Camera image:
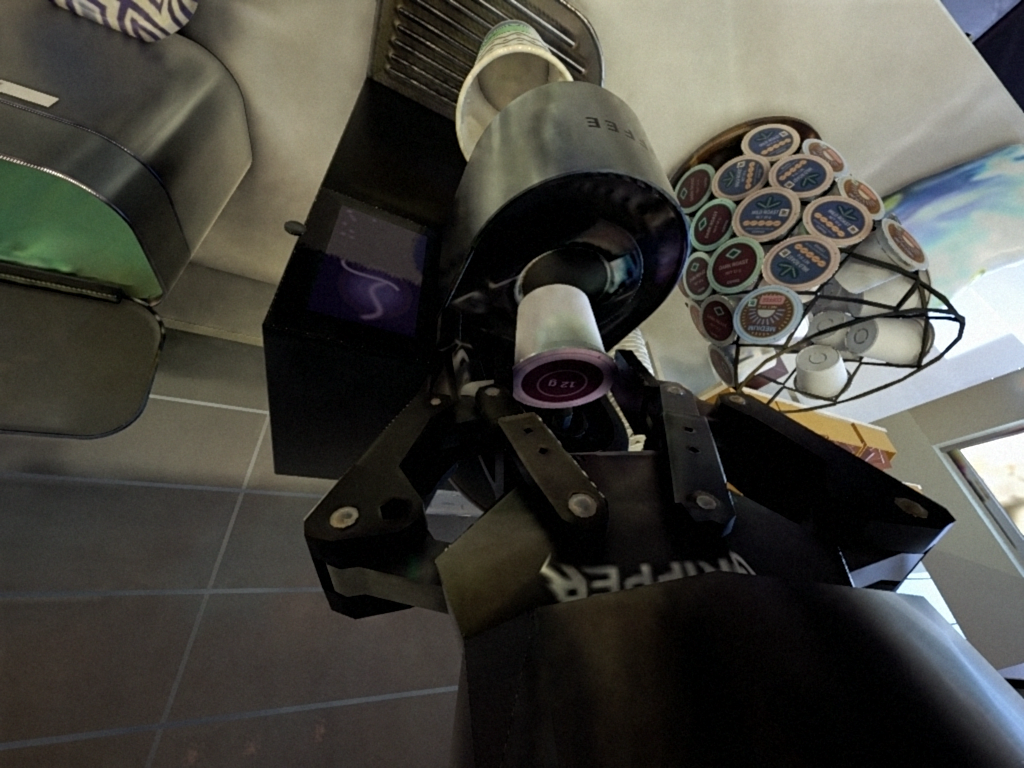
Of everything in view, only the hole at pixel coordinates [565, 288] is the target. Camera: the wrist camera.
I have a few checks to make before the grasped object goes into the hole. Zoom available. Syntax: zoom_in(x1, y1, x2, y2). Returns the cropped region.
zoom_in(400, 180, 670, 450)
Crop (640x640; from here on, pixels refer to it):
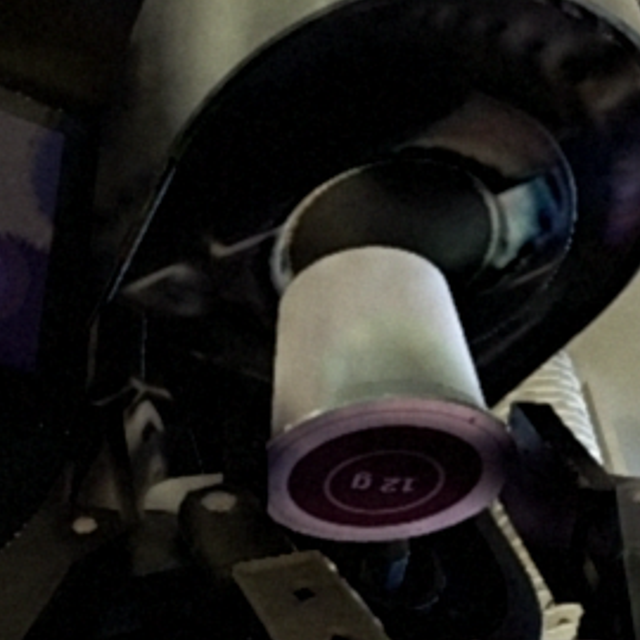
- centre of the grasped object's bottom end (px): [363, 308]
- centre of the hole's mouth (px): [391, 257]
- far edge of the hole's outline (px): [401, 333]
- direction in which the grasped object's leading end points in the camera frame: [-0.03, -0.85, 0.52]
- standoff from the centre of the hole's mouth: 20.9 mm
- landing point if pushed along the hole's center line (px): [353, 241]
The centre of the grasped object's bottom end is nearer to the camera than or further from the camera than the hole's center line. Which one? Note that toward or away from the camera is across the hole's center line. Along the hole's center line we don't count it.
nearer
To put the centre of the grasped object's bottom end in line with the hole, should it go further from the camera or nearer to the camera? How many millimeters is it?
7.2 mm further
